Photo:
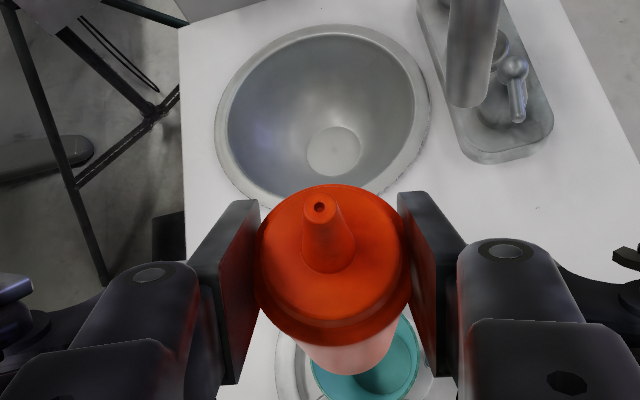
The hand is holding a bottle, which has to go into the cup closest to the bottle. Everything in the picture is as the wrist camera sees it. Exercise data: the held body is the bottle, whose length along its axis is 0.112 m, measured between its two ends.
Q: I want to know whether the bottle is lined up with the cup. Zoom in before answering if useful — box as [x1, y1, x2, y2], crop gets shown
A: [110, 40, 470, 400]
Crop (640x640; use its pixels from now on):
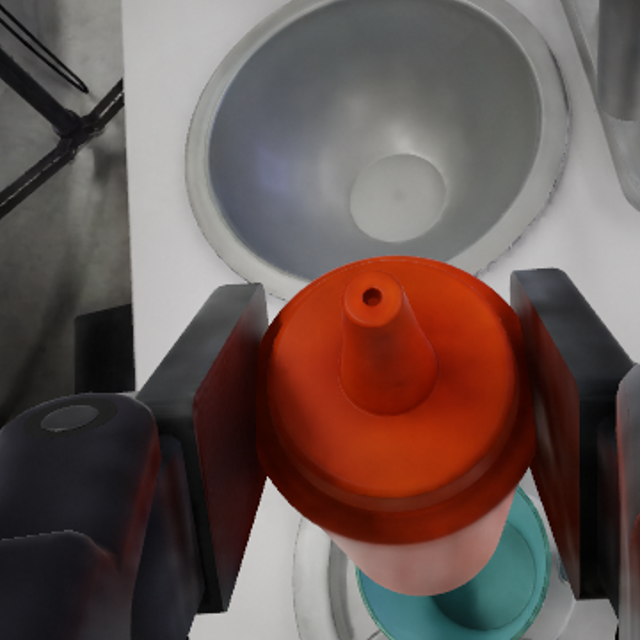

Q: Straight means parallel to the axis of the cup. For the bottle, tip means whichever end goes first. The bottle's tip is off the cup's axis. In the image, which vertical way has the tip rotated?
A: Down

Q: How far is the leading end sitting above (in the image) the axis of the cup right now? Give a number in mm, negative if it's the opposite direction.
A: 7.2

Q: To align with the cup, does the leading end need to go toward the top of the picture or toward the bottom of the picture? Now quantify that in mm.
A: down, 7.2 mm

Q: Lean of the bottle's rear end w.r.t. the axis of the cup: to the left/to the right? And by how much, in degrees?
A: right, 8°

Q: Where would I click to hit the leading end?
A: (420, 507)

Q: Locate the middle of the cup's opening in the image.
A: (450, 556)

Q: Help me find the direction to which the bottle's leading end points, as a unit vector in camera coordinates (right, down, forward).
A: [0.09, 0.41, 0.91]

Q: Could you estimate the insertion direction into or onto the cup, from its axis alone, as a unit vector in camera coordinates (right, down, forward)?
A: [0.22, 0.37, 0.90]

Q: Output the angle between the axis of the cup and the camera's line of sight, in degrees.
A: 9°

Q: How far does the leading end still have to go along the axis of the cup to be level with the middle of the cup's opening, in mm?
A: Hard to tell from nearly end-on: probably 29 to 51 mm. A side view would help.

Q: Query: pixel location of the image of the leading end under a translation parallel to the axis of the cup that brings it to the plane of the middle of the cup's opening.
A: (445, 526)
